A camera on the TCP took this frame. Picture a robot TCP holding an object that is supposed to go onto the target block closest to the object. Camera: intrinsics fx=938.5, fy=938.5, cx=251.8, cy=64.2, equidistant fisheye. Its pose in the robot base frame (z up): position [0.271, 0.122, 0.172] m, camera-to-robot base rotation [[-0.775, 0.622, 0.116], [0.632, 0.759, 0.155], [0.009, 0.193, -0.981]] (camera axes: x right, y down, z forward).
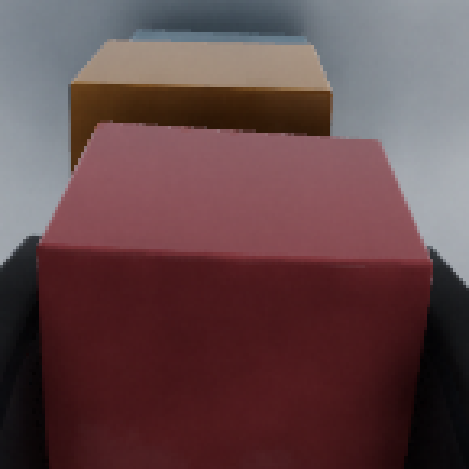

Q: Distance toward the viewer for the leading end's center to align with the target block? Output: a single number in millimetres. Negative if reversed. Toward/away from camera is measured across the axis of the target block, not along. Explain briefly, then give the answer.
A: Leading end at (233, 259), target block at (197, 212)
Gap along the axis ≈ 10.1 mm
Pushed straight on, it lands at (234, 233)
Its miss has a component of 18.3 px away from the viewer
Scale that way ≈ 5.98 px/mm
Offset = 18.3 / 5.98 = 3.1 mm
Answer: 3.1

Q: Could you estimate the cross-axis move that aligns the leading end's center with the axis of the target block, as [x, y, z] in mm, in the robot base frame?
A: [2.1, -6.3, 0.0]

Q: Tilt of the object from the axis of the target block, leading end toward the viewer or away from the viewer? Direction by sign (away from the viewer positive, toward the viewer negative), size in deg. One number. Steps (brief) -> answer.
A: If it were straight, the object would be seen about 23° from end-on
It's seen about 26° from end-on
Its rear end leans 26 - 23 = 3° away from the viewer, so its leading end points toward the viewer
Answer: -3

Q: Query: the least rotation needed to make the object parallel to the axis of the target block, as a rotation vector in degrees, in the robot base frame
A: [2, -2, 0]

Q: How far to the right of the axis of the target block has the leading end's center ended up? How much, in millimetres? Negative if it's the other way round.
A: 5.9

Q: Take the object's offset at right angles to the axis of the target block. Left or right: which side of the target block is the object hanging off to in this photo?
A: right

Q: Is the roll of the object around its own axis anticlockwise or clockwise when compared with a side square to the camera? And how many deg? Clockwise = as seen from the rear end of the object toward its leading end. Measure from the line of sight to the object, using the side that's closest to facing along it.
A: 1 degree clockwise

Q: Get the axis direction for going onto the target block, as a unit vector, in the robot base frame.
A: [0.00, 0.00, -1.00]

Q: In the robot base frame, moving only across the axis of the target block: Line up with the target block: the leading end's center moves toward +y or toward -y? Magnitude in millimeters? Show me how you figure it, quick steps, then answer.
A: Move to the right ≈ -5.9 mm, along [-0.72, 0.70, 0.00]
Move away from the viewer ≈ -3.1 mm, along [0.70, 0.72, 0.00]
y: -5.9 × 0.7 + -3.1 × 0.72 = -6.4 mm
Answer: 6.4 mm -y
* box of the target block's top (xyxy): [66, 81, 335, 330]
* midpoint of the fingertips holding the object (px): (232, 287)
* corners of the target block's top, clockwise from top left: (66, 81), (335, 89), (321, 330), (72, 322)
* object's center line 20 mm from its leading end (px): (231, 327)
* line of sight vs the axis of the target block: 20 degrees
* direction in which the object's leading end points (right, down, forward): [-0.01, -0.24, 0.97]
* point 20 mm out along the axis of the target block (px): (191, 263)
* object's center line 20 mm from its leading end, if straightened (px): (231, 320)
